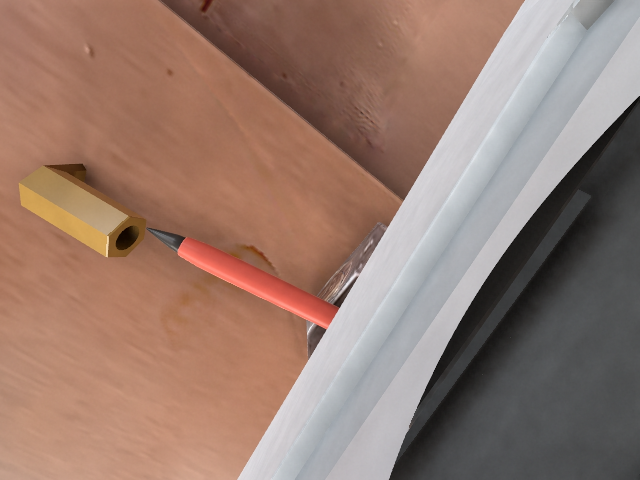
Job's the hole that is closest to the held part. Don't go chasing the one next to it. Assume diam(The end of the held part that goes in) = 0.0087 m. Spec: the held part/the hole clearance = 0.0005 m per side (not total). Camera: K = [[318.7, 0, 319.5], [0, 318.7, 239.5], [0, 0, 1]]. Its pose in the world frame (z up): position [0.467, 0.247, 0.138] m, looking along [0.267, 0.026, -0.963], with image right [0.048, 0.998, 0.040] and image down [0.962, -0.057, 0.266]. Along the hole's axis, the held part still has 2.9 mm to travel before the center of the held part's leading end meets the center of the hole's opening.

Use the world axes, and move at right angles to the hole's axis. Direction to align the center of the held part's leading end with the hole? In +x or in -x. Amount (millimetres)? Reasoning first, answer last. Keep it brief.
Move down in the image ≈ 6.0 mm, along [0.70, -0.55, 0.46]
Move away from the camera ≈ -0.5 mm, along [0.52, -0.04, -0.85]
x: 6.0 × 0.7 + -0.5 × 0.52 = 3.9 mm
So: +x, 3.9 mm
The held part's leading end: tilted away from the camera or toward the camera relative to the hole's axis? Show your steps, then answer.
If it were straight, the held part would be seen about 59° from end-on
It's seen about 70° from end-on
Its back end leans 70 - 59 = 11° away from the camera, so its leading end points toward the camera
So: toward
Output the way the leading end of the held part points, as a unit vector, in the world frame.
[-0.51, -0.86, -0.05]
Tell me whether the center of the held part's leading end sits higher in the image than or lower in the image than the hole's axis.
higher
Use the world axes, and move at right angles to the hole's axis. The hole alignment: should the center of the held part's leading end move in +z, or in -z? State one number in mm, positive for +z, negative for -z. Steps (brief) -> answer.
Move down in the image ≈ 6.0 mm, along [0.70, -0.55, 0.46]
Move away from the camera ≈ -0.5 mm, along [0.52, -0.04, -0.85]
z: 6.0 × 0.46 + -0.5 × -0.85 = 3.2 mm
So: +3.2
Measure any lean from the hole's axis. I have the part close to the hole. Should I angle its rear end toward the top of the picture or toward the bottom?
Bottom
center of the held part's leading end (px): [146, 228]
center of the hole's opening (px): [127, 237]
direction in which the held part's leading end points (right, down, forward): [-0.88, -0.45, -0.11]
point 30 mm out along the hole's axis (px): [200, 281]
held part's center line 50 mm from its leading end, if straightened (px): [268, 300]
